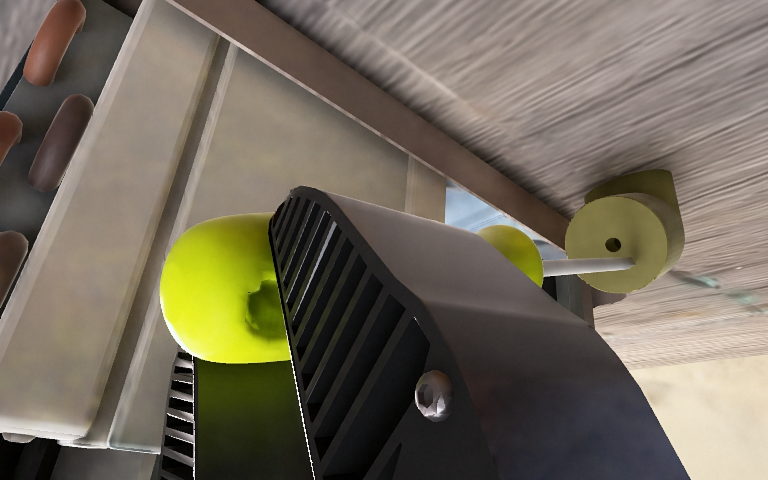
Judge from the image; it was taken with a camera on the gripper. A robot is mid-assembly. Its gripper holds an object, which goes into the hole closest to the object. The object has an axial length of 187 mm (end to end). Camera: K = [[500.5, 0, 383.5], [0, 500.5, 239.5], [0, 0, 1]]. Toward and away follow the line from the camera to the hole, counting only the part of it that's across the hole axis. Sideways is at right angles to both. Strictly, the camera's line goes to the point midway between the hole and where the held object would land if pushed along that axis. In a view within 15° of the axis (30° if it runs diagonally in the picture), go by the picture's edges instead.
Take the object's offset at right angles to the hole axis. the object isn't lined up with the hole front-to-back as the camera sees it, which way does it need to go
back, away from the camera
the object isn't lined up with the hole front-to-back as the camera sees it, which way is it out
forward, toward the camera
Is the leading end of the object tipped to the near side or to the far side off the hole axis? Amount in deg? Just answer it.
0 degrees
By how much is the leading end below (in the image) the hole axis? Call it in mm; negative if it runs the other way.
10
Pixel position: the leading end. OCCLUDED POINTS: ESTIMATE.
[633, 262]
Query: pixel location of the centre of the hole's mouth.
[613, 245]
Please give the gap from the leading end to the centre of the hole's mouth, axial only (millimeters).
1 mm
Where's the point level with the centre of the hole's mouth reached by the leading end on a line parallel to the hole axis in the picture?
[634, 262]
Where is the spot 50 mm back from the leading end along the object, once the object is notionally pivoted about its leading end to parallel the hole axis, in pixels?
[590, 284]
